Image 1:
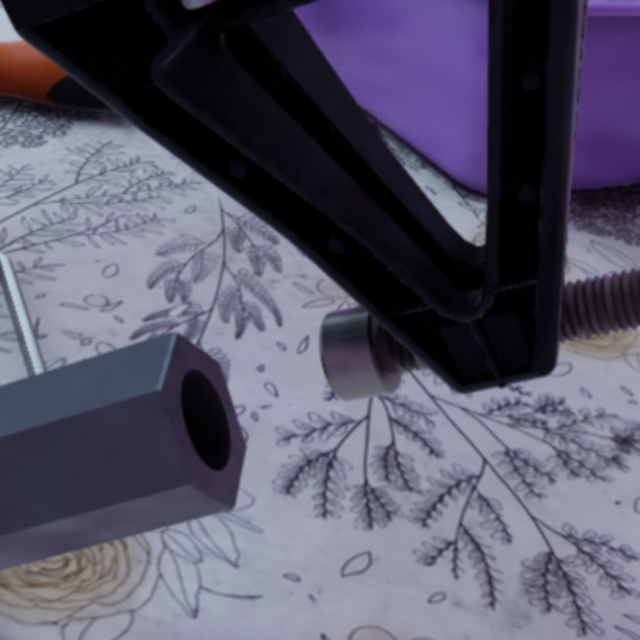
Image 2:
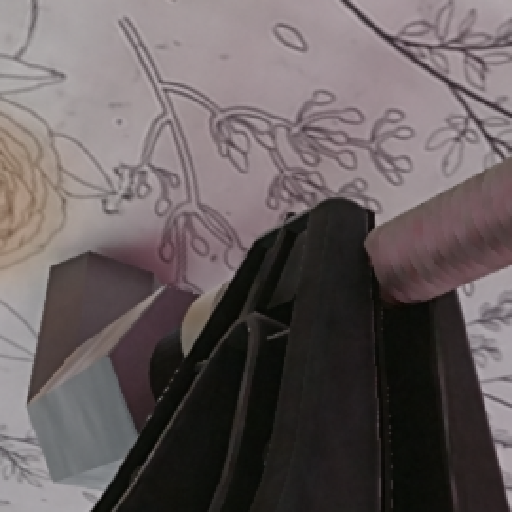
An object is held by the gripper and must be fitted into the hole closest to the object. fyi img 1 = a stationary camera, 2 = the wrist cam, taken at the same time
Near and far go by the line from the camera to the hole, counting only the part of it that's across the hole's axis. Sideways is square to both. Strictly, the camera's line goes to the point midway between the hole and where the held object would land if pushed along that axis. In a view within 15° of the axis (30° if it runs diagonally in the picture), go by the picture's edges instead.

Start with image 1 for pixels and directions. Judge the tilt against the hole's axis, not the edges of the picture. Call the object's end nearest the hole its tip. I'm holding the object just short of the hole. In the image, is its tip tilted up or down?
Up

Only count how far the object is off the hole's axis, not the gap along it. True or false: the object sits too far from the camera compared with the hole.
True

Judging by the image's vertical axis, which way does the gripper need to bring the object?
Down

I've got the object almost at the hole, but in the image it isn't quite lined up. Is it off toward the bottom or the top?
top

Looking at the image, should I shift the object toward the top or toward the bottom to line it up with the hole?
Shift it toward the bottom of the image.

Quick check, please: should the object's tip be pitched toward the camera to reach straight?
Yes

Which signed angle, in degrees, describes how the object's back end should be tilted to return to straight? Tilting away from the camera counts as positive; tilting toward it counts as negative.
+3°
